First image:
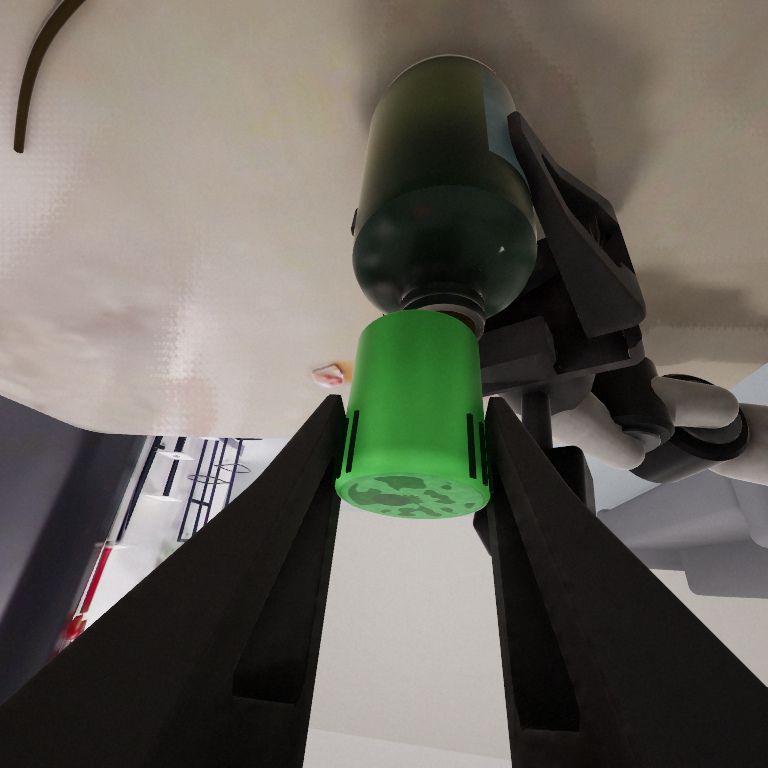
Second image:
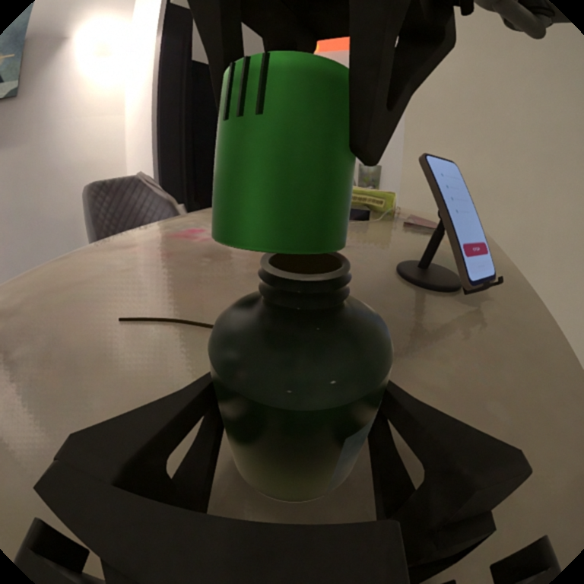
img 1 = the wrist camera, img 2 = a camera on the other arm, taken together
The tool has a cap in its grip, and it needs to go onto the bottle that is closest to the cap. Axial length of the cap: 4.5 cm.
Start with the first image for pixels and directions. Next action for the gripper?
Tilt the cap's rear end 7 deg further from the camera, pivoting on its leading end. Shift the cap 7 mm to the right and 3 mm nearer to the camera. Then slide it straight on.
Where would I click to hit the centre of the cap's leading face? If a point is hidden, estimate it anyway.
[417, 352]
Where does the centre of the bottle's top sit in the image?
[441, 333]
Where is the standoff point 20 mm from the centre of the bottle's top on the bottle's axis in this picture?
[441, 392]
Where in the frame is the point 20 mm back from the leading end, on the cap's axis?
[414, 408]
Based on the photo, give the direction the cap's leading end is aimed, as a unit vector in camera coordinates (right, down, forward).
[0.08, -0.82, 0.56]
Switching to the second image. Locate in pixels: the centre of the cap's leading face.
[278, 238]
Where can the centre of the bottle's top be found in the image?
[305, 258]
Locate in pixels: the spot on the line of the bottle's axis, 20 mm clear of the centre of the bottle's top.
[308, 185]
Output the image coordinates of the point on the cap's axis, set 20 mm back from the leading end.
[284, 165]
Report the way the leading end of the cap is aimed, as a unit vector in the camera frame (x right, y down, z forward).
[-0.09, 0.93, 0.37]
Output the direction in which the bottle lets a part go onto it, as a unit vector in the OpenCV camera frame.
[-0.03, 0.89, 0.46]
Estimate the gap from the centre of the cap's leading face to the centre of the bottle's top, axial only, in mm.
5 mm
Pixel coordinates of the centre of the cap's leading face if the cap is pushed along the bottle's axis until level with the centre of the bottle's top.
[278, 255]
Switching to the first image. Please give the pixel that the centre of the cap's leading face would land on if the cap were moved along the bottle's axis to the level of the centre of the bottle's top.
[417, 338]
